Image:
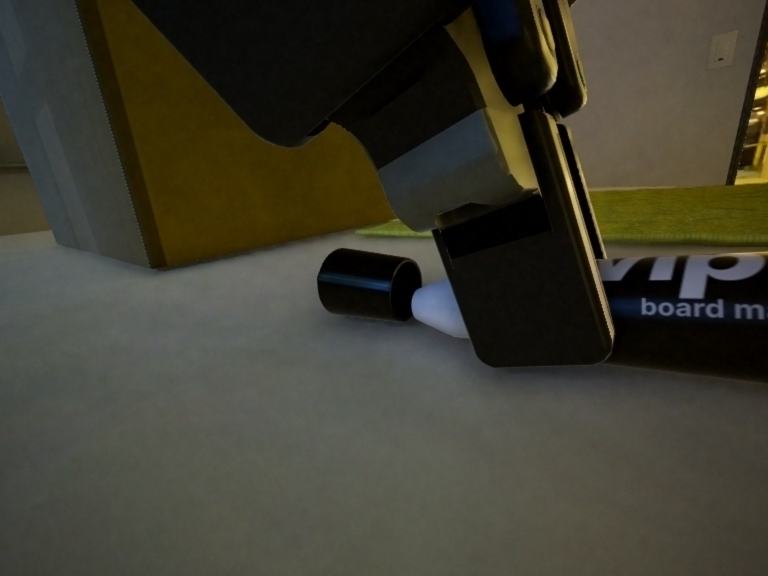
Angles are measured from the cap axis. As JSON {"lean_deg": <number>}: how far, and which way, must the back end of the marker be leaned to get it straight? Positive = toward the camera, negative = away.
{"lean_deg": -4}
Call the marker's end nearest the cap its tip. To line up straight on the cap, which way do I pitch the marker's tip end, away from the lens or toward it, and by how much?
Toward the lens, 4°
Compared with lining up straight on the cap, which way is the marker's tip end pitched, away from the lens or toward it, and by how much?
Away from the lens, 4°
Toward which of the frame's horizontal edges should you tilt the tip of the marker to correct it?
Toward the top edge
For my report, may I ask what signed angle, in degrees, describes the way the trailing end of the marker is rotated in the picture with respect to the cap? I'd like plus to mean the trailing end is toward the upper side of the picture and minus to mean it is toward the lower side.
+6°
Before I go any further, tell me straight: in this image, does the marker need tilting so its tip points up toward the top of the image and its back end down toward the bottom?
Yes
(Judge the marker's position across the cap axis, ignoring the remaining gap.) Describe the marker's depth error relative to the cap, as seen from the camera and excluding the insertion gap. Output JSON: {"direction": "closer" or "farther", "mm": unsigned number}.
{"direction": "farther", "mm": 1.1}
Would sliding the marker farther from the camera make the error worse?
Yes
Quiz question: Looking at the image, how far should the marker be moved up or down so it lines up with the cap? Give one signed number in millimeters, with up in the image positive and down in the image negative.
+3.0 mm
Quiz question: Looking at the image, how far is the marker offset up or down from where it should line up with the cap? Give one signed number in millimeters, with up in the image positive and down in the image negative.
-3.0 mm
